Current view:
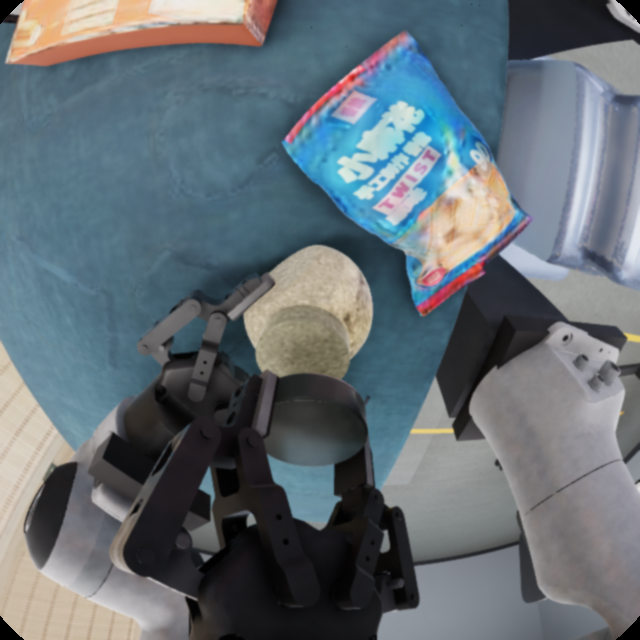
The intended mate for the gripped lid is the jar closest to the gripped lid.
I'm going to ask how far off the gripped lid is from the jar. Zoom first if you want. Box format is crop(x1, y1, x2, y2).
crop(190, 260, 390, 460)
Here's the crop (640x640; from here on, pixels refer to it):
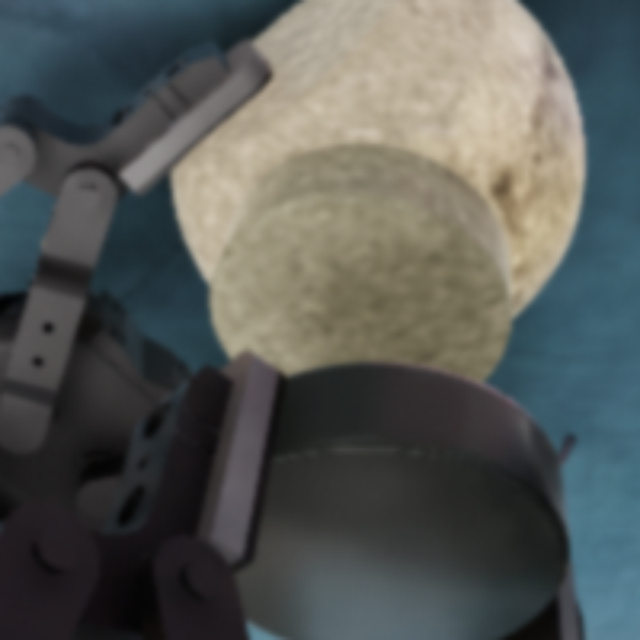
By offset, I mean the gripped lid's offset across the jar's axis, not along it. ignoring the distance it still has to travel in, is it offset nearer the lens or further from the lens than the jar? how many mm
further from the lens, 16 mm
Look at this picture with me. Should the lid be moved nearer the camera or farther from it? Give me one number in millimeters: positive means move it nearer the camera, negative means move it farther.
+16 mm
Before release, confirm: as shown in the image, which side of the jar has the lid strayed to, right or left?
Right
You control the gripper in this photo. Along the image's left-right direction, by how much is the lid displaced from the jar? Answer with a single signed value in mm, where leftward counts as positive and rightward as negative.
-8 mm
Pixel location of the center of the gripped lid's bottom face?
(384, 487)
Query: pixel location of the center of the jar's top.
(358, 322)
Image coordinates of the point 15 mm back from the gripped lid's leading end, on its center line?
(379, 557)
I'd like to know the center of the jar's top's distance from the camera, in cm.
17.2 cm
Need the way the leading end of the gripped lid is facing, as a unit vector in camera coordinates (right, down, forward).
[0.03, -0.53, 0.85]
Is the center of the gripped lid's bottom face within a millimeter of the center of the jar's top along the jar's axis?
no
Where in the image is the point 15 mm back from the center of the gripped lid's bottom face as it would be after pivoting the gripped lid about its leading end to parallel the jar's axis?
(377, 558)
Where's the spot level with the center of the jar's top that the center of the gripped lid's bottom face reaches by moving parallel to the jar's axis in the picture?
(393, 387)
